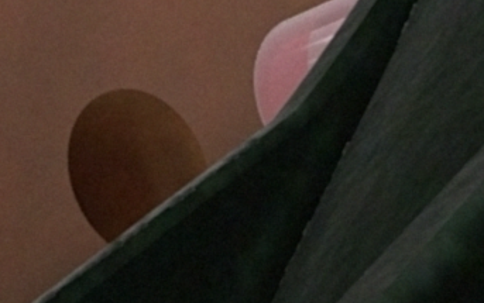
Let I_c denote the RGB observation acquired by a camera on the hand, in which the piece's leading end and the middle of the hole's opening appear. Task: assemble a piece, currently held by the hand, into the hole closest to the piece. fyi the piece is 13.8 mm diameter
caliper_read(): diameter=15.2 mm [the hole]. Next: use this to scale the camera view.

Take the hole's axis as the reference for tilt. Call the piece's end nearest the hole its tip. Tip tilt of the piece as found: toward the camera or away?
As found, the tip is tilted 3.2° away from the camera.

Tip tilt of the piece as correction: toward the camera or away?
As correction, the tip should be tilted 3.2° toward the camera.

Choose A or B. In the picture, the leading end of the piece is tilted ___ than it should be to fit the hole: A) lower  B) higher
B

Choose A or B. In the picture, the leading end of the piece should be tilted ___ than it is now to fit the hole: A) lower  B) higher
A

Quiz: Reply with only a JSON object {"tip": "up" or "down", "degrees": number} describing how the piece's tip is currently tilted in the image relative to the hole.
{"tip": "up", "degrees": 1.6}

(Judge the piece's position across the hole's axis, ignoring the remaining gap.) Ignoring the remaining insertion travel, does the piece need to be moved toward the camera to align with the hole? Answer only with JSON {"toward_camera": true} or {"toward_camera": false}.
{"toward_camera": true}

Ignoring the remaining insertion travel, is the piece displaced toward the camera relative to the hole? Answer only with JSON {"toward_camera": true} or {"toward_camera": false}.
{"toward_camera": false}
